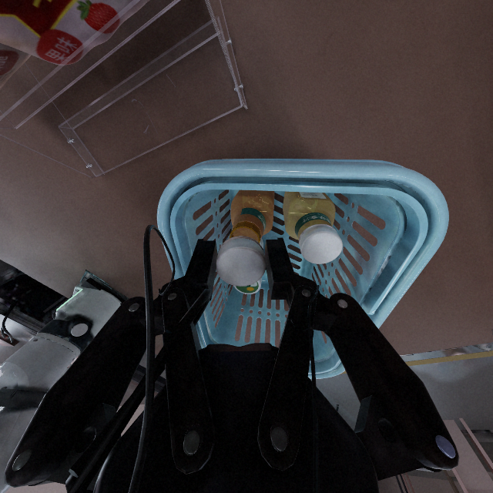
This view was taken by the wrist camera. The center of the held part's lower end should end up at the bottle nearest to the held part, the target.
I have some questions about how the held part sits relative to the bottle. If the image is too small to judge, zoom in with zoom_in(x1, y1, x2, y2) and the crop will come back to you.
zoom_in(190, 190, 300, 300)
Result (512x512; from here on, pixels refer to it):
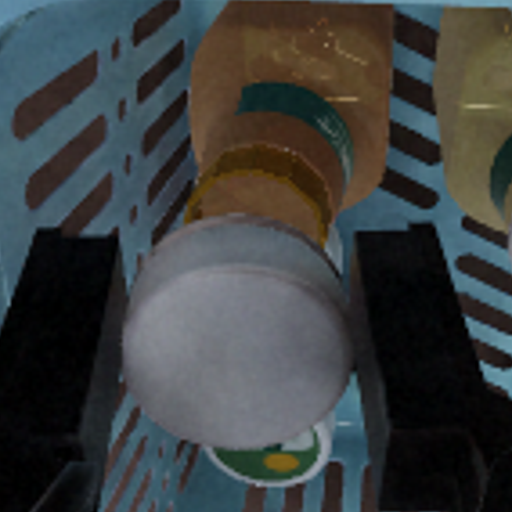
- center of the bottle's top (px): [253, 235]
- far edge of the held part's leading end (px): [214, 388]
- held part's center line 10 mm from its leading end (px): [237, 341]
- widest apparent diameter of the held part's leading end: 215 px
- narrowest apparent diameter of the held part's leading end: 177 px
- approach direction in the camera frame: [0.15, -0.54, 0.83]
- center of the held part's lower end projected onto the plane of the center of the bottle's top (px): [266, 213]
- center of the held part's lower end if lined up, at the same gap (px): [223, 332]
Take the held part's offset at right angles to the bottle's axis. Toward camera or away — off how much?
6.4 mm toward the camera.
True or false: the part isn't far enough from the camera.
True
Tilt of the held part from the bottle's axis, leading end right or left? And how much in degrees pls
8.8° left
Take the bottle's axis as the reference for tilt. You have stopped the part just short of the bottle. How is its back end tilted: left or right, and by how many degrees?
Right, 8.8°
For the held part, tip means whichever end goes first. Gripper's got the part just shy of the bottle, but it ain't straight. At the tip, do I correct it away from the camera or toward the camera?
Toward
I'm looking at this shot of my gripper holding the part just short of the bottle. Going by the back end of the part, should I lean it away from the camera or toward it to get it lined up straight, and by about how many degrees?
Away from the camera, 4.1°
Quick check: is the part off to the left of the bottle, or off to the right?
It's off to the right.
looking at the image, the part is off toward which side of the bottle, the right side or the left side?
the right side
